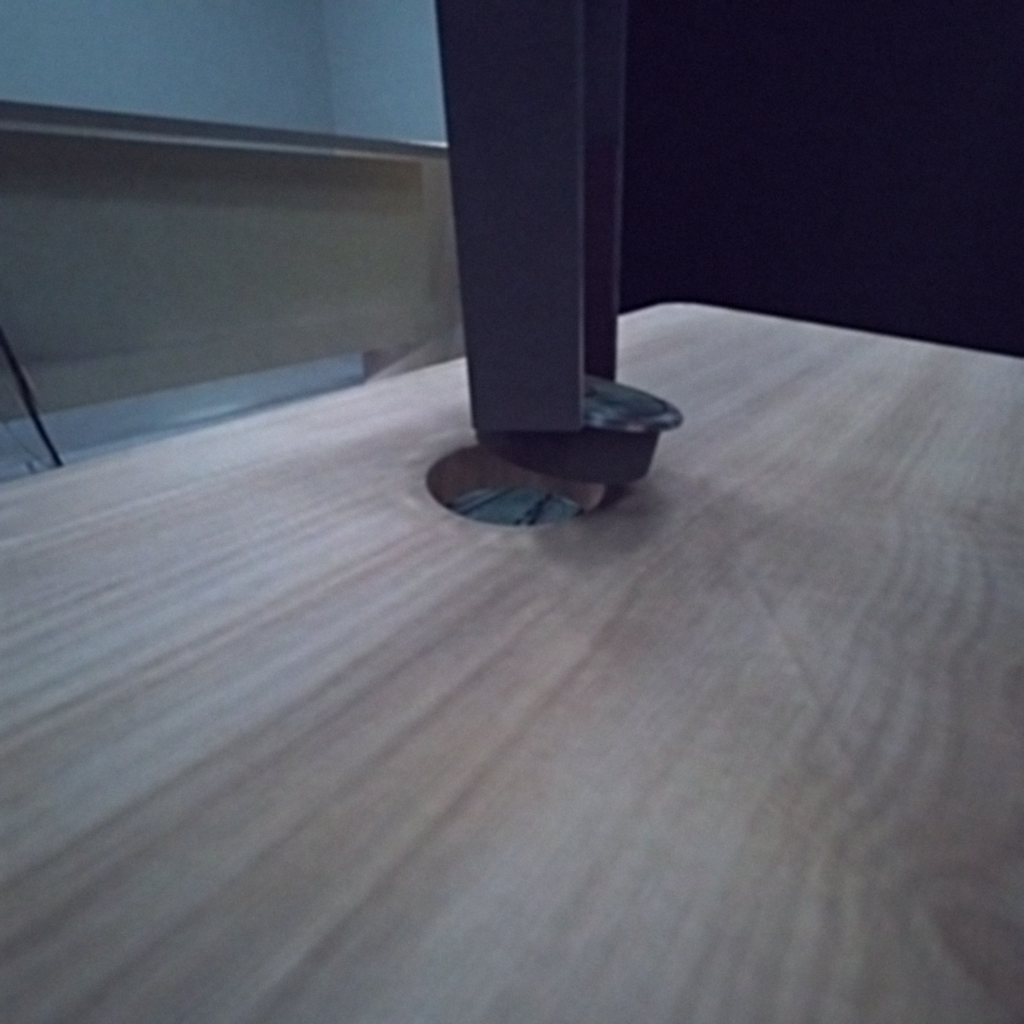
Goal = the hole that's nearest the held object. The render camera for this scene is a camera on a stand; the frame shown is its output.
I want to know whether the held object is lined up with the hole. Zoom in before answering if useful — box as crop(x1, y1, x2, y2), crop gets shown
crop(290, 150, 820, 680)
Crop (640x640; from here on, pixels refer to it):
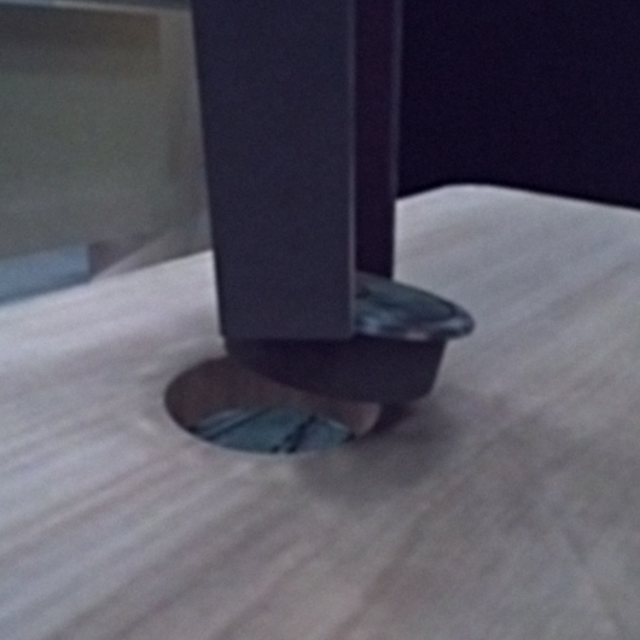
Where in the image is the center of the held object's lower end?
(328, 361)
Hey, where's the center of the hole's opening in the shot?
(272, 394)
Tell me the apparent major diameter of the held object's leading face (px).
215
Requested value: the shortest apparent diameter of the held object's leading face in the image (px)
63
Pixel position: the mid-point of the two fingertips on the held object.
(323, 297)
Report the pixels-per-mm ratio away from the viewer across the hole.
2.3
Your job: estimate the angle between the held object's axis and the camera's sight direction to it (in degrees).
73
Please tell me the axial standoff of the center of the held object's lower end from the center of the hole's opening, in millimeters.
9.3
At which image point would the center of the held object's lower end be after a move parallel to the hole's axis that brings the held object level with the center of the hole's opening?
(324, 402)
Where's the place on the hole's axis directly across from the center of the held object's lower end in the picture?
(273, 354)
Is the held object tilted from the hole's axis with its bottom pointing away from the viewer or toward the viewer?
Toward
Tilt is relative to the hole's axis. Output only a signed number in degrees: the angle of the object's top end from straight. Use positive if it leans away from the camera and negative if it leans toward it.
8
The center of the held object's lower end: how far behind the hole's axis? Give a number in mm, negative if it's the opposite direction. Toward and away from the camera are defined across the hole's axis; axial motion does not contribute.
-2.0
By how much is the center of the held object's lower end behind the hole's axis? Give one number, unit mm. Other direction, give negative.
-2.0
